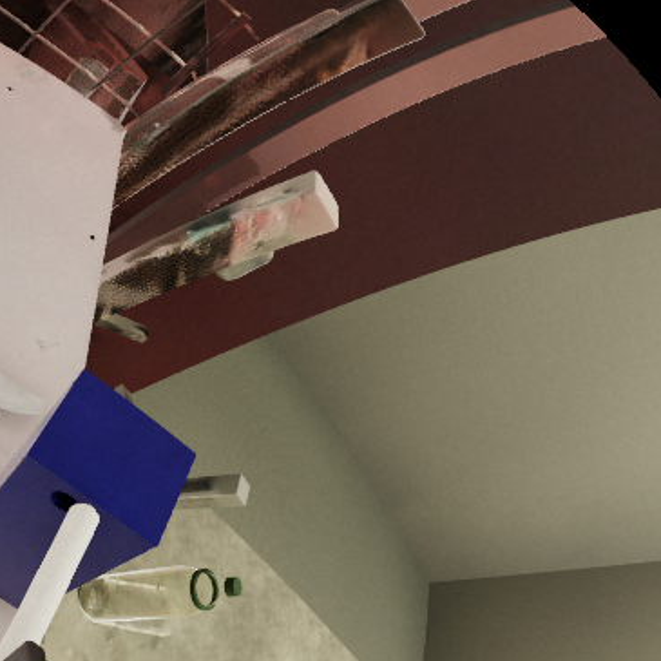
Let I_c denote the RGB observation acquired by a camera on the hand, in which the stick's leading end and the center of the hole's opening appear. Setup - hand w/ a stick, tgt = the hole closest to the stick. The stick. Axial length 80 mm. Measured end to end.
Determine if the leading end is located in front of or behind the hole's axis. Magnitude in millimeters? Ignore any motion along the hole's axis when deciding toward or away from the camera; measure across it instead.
In front, 9.1 mm
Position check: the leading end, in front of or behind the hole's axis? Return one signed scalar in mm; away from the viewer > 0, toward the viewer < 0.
-9.1
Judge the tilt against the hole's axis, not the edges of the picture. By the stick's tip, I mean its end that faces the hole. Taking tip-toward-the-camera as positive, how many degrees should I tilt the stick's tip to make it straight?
-3 degrees
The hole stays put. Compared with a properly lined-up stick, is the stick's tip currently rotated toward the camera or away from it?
The tip is rotated 3° toward the camera.
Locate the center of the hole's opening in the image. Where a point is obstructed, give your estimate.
(64, 502)
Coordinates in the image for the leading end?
(87, 508)
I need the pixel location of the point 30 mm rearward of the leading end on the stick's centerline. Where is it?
(29, 625)
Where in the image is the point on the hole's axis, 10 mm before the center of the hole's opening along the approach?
(46, 534)
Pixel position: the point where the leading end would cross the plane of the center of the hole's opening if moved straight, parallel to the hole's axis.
(95, 494)
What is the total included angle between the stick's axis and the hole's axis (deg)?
3 degrees
